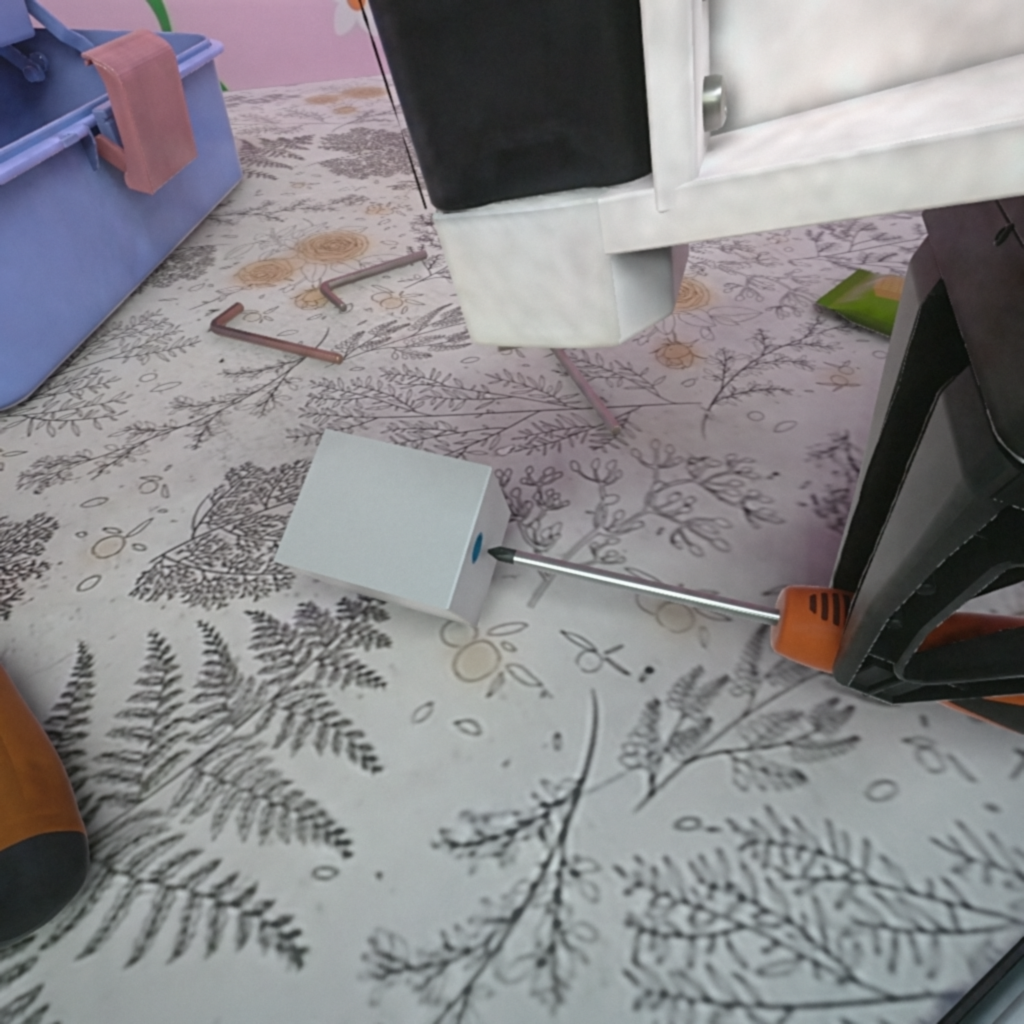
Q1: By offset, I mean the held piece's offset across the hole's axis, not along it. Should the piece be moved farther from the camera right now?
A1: No

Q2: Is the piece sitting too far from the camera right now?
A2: Yes

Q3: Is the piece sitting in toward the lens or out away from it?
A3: out

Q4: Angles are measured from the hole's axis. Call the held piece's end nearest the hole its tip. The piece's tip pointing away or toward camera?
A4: away

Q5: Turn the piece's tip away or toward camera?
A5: toward

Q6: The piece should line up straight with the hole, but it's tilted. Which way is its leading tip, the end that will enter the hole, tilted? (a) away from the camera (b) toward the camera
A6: a
